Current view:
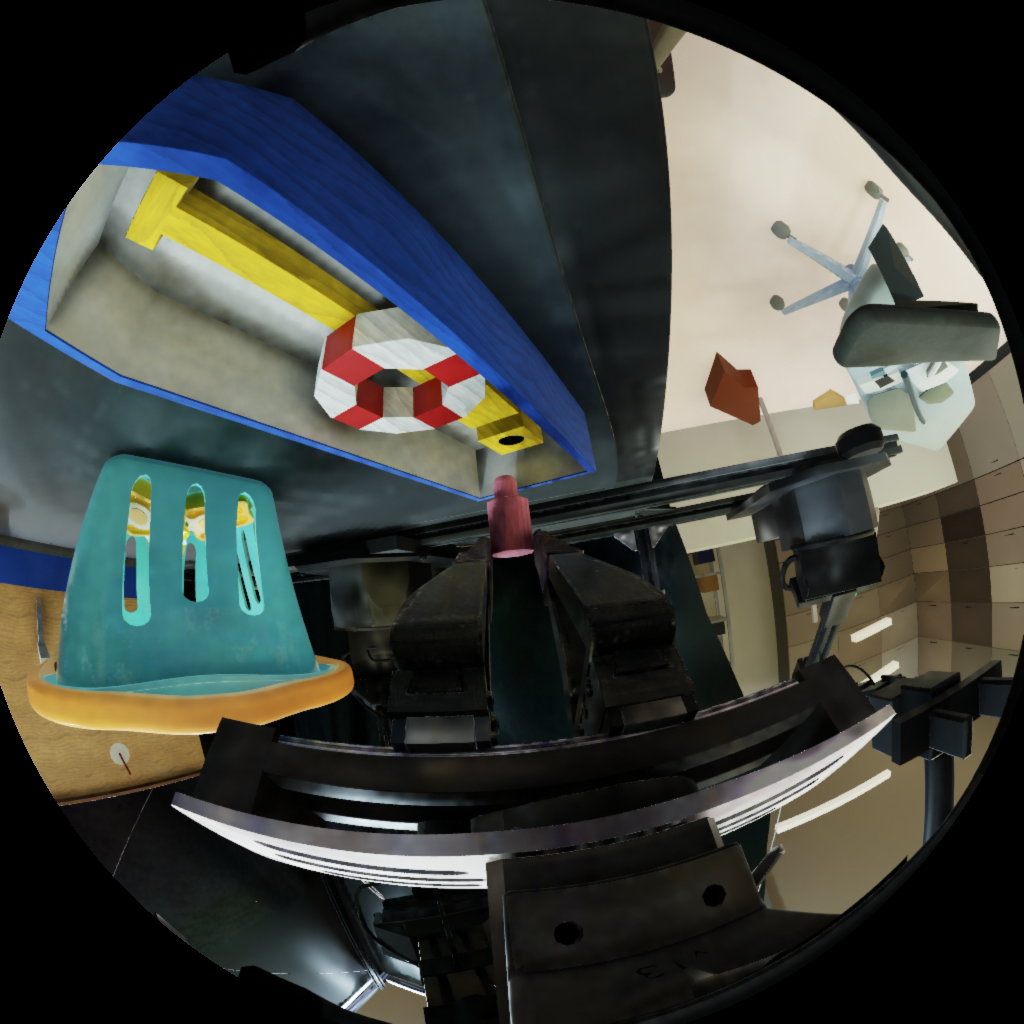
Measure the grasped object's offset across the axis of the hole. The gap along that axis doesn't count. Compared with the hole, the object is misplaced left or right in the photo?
Left

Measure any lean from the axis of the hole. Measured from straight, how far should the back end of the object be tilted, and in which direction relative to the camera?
3°, away from the camera

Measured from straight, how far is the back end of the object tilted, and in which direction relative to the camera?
3°, toward the camera
